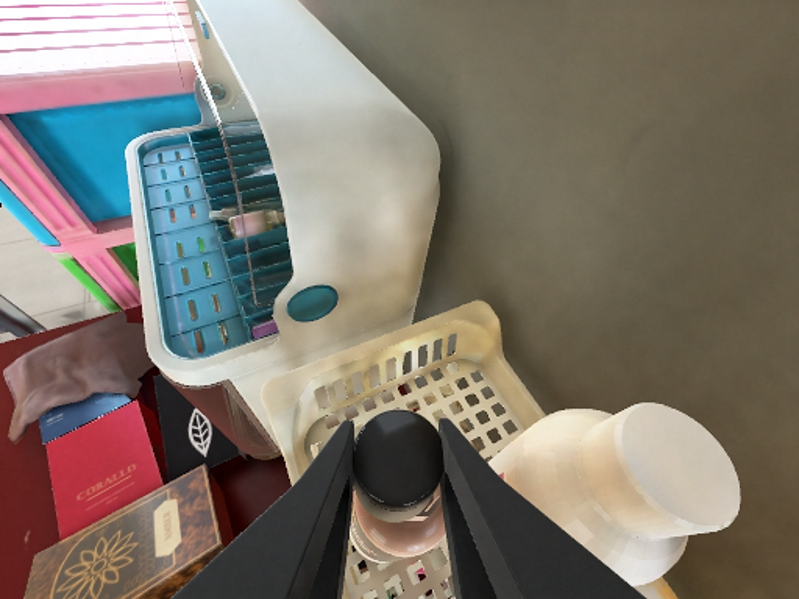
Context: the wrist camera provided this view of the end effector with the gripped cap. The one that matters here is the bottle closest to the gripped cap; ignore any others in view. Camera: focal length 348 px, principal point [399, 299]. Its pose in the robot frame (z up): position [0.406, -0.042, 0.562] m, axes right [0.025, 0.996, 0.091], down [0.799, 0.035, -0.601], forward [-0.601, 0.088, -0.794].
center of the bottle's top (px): [415, 481]
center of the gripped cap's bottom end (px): [394, 473]
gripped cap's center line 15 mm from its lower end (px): [395, 459]
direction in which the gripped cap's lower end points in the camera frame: [-0.02, 0.66, 0.75]

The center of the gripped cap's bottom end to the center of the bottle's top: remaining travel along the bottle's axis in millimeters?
Hard to tell when looking along the axis: about 5 to 19 mm. A look from the side would help.
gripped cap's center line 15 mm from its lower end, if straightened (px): [399, 463]
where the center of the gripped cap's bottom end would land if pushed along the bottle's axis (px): [392, 479]

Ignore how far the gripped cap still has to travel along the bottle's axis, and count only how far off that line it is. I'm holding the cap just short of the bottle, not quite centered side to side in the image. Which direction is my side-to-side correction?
Rightward.

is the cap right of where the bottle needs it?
no

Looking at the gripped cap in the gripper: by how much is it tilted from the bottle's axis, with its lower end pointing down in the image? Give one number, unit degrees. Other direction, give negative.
4

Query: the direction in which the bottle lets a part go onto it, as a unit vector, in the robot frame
[0.00, 0.00, -1.00]

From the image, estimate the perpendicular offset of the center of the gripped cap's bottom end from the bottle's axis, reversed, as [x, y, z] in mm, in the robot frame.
[0.8, 7.8, 0.0]

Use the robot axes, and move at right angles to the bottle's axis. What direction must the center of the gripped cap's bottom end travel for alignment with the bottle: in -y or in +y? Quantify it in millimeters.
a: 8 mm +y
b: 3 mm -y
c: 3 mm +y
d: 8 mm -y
a

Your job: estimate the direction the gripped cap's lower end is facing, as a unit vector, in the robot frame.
[0.07, 0.07, -0.99]

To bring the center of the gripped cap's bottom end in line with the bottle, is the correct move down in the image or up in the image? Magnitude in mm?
down, 1 mm
